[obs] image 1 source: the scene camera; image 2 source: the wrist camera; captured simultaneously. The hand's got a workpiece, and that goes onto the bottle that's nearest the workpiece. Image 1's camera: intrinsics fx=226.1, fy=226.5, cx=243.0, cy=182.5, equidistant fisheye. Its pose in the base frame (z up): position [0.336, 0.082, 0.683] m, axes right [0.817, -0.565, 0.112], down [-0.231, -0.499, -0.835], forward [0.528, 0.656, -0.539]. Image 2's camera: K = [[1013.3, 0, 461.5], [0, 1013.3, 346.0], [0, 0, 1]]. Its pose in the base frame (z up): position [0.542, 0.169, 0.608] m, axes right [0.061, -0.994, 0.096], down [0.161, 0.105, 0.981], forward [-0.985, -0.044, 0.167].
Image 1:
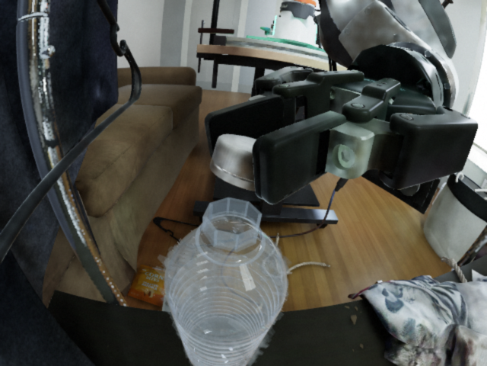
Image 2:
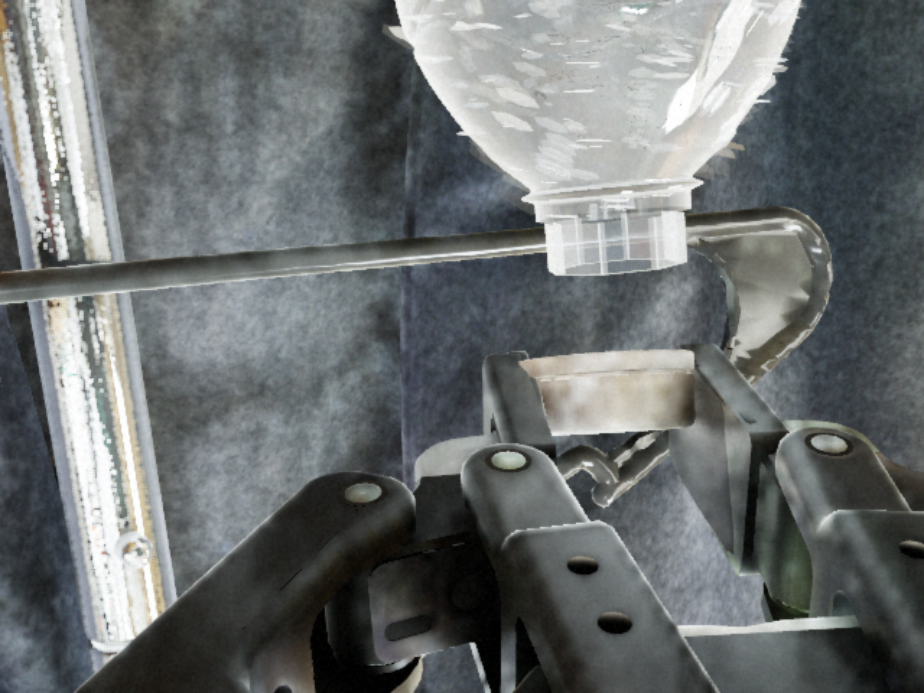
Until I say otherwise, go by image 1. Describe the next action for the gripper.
Swing the workpiece's rear end 9° to the left and 11° nearer to the camera, pivoting on its leading end. Move the workpiece 3.0 mm to the left and 8.4 mm nearer to the camera. Then guide it straight on.
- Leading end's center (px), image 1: (246, 174)
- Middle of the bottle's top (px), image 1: (233, 215)
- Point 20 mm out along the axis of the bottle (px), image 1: (238, 170)
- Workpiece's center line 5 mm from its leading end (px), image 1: (250, 162)
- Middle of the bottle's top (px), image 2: (616, 266)
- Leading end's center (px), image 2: (603, 357)
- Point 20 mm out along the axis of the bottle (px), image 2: (624, 383)
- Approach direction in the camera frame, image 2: [-0.10, -0.98, -0.17]
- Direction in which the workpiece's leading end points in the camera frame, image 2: [-0.06, -1.00, 0.08]
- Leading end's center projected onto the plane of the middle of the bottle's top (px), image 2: (597, 273)
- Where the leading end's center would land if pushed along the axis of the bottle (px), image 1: (242, 203)
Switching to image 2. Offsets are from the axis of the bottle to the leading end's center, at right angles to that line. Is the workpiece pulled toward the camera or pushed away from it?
pulled
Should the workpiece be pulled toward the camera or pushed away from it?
pushed
